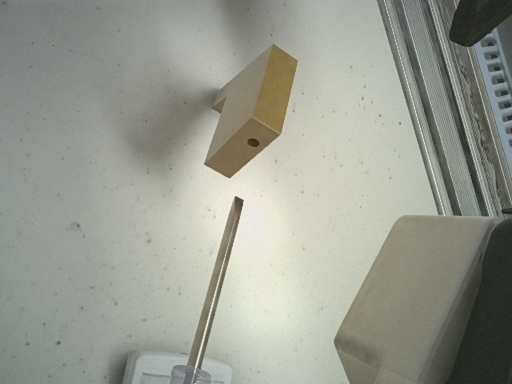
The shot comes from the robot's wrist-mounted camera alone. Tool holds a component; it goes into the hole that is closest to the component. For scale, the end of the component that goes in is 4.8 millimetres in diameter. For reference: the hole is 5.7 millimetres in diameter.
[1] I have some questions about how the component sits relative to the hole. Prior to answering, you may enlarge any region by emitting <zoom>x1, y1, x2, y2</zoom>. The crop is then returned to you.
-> <zoom>140, 120, 310, 290</zoom>
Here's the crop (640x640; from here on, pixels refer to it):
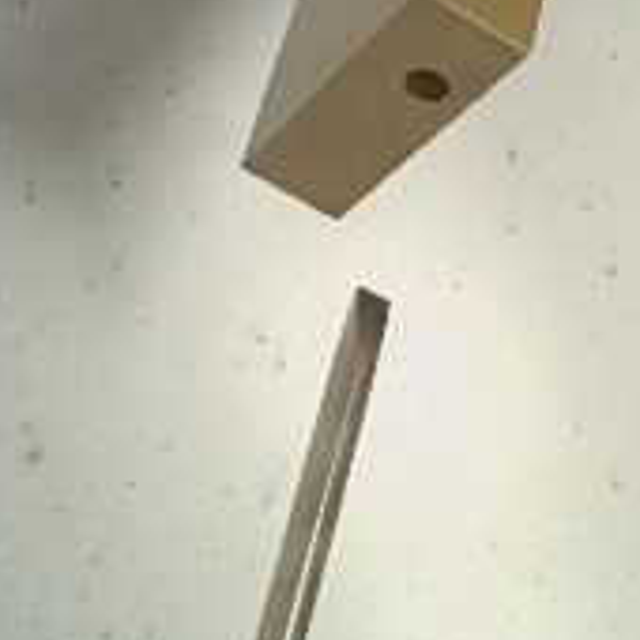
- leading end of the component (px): (373,294)
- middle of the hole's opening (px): (426,85)
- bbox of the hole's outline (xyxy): [403, 69, 450, 101]
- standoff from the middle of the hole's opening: 0.030 m
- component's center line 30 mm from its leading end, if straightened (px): (308,533)
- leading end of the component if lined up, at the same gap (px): (372,286)
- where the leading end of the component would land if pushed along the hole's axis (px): (427,94)

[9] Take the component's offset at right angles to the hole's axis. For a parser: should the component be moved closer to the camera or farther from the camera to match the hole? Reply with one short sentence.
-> It should be moved closer to the camera.

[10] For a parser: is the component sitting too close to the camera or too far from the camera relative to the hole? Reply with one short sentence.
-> It is too far from the camera.

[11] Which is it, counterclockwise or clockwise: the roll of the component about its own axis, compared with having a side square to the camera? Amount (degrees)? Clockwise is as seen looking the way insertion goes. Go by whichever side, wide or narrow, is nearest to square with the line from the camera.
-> Hard to tell from this view: somewhere between 40° clockwise and 6° clockwise. A closer look or another angle would help.
